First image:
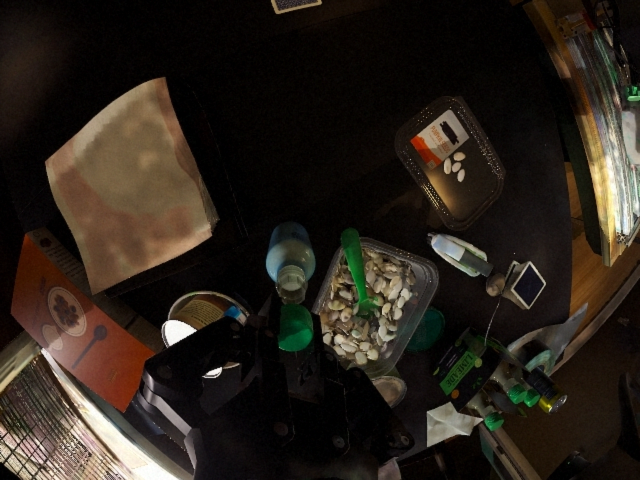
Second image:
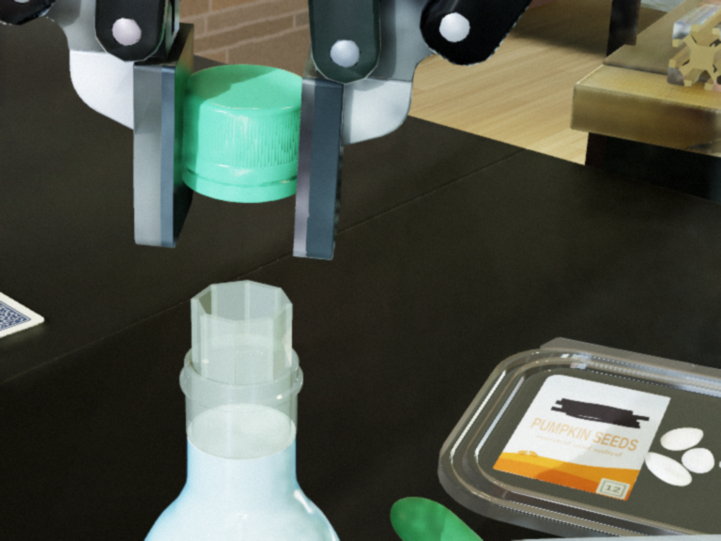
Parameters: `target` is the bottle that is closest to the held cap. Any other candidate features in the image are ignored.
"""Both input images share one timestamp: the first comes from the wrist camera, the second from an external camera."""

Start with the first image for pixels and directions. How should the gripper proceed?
Tilt the held cap's back end 4.6° towards the camera, pivoting on its leading end. Move the held cap 4.1 mm towards the camera. Then guide it straight on.

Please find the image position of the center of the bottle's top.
[292, 294]

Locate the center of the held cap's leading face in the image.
[291, 319]

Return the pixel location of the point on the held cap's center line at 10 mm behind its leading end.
[292, 328]

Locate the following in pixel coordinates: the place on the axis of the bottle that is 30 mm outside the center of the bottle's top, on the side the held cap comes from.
[293, 314]

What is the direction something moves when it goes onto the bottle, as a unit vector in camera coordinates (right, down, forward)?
[-0.11, -0.26, 0.96]

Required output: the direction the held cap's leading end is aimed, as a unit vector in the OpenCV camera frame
[-0.11, -0.33, 0.94]

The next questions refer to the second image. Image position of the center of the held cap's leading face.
[245, 174]

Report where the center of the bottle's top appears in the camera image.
[241, 301]

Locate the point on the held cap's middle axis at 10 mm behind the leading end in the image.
[246, 127]

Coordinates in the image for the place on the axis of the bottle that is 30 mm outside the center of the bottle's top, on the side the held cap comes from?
[241, 164]

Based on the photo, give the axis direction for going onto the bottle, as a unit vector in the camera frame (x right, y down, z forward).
[-0.03, 0.91, 0.42]

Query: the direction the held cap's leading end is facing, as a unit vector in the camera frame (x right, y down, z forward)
[-0.07, 0.87, 0.48]

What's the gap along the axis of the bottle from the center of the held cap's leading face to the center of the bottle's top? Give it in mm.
29.4 mm

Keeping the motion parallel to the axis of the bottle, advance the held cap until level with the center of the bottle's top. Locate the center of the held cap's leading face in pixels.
[245, 310]

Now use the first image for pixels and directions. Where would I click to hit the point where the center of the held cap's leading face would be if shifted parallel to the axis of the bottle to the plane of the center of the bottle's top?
[291, 299]

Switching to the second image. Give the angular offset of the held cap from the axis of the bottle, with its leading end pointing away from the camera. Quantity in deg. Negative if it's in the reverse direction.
4.3

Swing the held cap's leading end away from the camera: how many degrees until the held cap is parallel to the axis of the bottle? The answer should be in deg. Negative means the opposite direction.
-4.3
